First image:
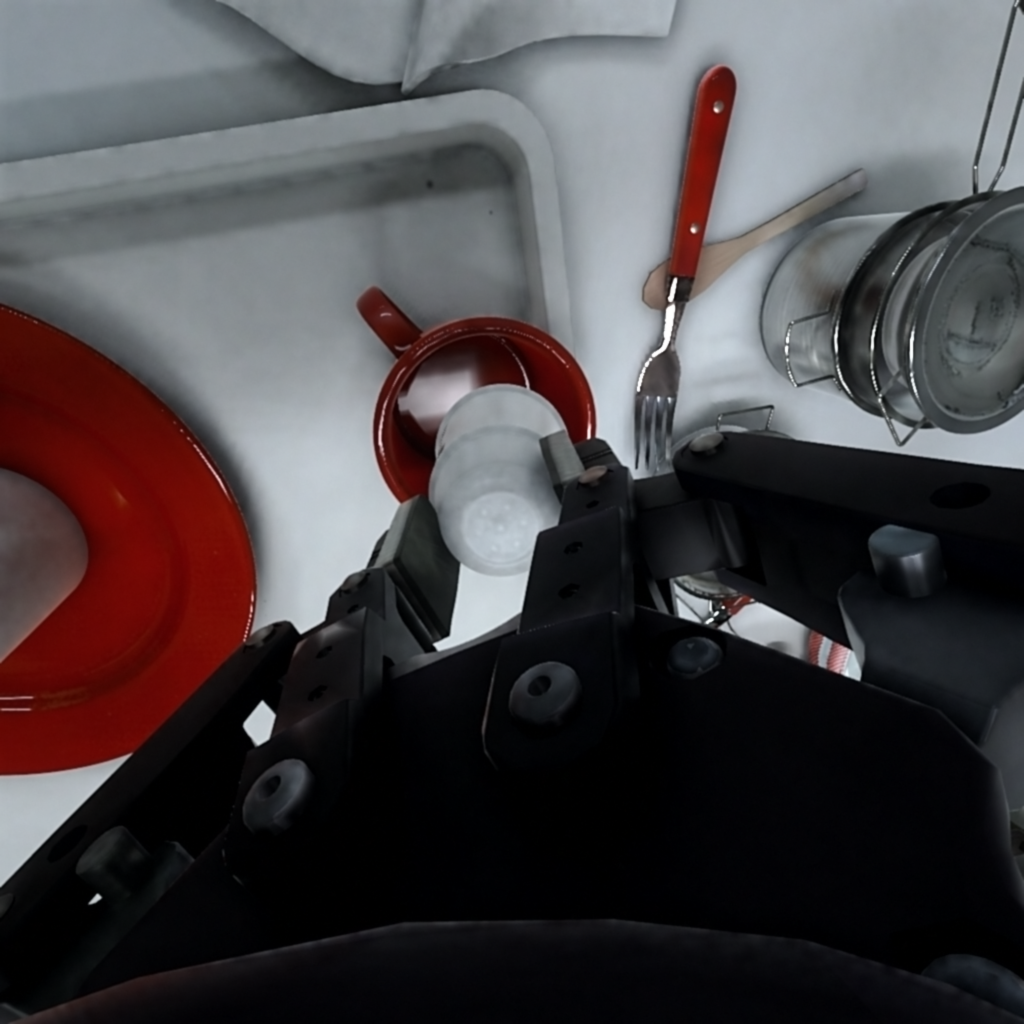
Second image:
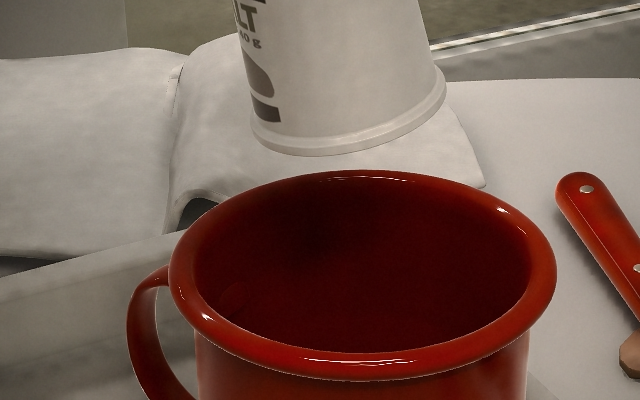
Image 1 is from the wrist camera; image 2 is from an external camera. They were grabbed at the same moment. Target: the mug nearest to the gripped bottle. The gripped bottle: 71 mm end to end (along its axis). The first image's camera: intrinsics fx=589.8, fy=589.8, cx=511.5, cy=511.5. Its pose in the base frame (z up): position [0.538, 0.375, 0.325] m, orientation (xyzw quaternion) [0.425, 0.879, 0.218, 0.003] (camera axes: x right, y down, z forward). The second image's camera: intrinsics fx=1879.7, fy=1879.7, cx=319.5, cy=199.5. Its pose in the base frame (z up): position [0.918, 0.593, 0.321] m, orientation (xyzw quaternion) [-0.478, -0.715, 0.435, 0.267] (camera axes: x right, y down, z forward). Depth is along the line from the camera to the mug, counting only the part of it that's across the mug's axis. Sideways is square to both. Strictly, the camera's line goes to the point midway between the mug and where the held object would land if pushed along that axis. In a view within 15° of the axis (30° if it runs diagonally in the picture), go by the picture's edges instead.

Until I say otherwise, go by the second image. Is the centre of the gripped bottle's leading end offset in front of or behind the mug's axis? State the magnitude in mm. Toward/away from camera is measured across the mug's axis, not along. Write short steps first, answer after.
The second image: leading end at x=348, y=108, mug at x=363, y=257
The first image: leading end at x=502, y=451, mug at x=490, y=437
Let g be the gap along the axis, d the offset away from the second image's camera, and s the offset to the right in the second image
s ≈ -2.5 mm
In the second image it looks 34.1 mm out along the axis: 0.86 g + 0.51 d = 34.1
In the first image it looks 6.3 mm out along the axis: 0.31 g - 0.69 d + 0.66 s = 6.3
Solving: g = 36.7 mm, d = 5.0 mm
Answer: Behind, 5.0 mm
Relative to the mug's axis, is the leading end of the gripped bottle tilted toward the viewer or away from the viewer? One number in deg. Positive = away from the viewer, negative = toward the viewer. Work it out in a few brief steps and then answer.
Leading end at x=348, y=108
20 mm back along its center line: x=330, y=29
If it were straight, that would be at x=346, y=27
The difference has a component of 0.2 px toward the viewer
At about 1.78 px/mm, that's 0.2 / 1.78 = 0.1 mm
Its tail end leans asin(0.1 / 20) = 0° that way
Answer: 0
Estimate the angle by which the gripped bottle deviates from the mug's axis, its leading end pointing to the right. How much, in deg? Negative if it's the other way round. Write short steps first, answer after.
Leading end at x=348, y=108
20 mm back along its center line: x=330, y=29
If it were straight, that would be at x=346, y=27
The difference has a component of 16.0 px to the left
At about 4.48 px/mm, that's 16.0 / 4.48 = 3.6 mm
Its tail end leans asin(3.6 / 20) = 10° that way, so its leading end points to the right
Answer: 10
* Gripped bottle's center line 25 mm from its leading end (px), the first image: x=502, y=472
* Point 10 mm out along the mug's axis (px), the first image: x=494, y=444
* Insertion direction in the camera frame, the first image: [-0.18, -0.39, 0.90]
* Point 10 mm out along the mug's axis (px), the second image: x=362, y=220
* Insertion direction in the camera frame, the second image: [0.03, 0.88, 0.48]
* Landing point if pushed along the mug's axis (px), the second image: x=352, y=247
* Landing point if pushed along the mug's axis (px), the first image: x=487, y=424
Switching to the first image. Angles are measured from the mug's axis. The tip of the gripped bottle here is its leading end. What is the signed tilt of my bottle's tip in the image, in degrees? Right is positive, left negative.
8°
